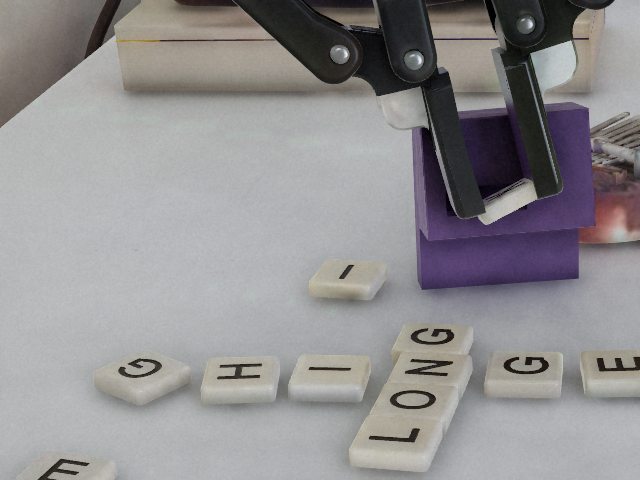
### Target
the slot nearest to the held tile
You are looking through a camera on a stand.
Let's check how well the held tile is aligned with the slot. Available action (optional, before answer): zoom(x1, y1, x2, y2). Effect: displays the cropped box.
zoom(380, 70, 580, 270)
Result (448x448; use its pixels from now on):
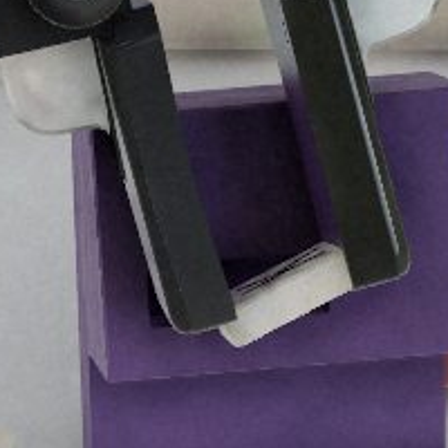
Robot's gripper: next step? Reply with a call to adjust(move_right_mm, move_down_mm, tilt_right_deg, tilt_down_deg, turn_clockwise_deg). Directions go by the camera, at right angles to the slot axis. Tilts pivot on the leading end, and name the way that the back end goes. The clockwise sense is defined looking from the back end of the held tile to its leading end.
adjust(-5.3, 1.1, 2, 3, 23)
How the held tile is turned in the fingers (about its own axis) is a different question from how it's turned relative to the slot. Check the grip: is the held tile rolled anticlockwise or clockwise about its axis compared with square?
Anticlockwise
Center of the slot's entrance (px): [238, 290]
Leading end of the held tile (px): [283, 282]
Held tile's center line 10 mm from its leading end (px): [292, 288]
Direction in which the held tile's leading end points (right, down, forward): [0.00, -0.09, 1.00]
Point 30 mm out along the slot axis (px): [271, 320]
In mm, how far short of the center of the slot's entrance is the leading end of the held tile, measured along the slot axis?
Can't tell exactly from nearly end-on: roughly 0 to 36 mm. A look from the side would help.
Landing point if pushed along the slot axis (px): [281, 280]
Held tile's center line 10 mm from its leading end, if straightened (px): [295, 292]
